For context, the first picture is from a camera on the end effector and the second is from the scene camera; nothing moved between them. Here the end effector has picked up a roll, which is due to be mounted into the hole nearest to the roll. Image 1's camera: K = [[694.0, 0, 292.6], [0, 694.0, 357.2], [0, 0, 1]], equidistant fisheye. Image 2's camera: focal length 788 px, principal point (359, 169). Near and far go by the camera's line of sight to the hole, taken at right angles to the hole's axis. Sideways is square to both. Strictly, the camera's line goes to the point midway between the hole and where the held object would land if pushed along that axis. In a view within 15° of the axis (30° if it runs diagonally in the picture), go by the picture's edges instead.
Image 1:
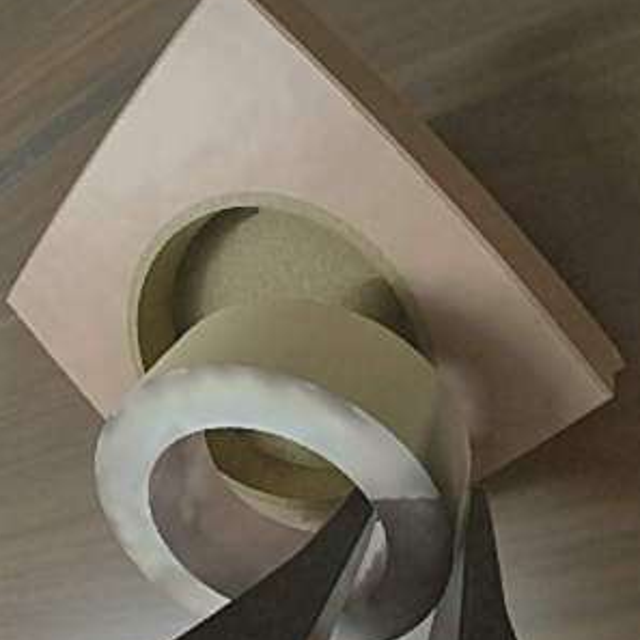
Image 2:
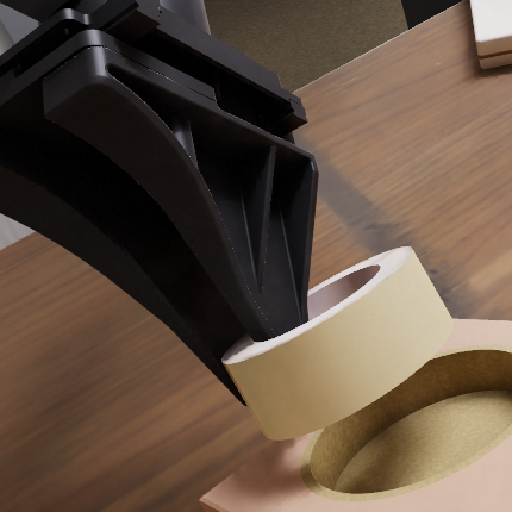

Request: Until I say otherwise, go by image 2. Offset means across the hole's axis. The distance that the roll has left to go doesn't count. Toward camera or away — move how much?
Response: 14.8 mm toward the camera.
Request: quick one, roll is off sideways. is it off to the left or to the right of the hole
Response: to the left
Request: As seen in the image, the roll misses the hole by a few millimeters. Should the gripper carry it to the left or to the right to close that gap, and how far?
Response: To the right, 12.0 mm
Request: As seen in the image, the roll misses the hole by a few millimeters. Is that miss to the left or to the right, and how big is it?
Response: To the left, 12.0 mm
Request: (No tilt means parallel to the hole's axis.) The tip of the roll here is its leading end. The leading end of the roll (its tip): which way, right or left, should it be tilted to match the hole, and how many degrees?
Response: Left, 5°
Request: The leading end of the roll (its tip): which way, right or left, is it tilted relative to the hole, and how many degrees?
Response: Right, 5°
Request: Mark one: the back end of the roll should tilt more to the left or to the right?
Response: right
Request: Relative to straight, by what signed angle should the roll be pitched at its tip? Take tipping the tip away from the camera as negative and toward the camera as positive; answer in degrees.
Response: -6°
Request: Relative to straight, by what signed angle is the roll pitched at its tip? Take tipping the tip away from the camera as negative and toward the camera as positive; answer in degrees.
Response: +6°
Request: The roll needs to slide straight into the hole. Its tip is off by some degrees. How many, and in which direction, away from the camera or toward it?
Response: 6 degrees, toward the camera.
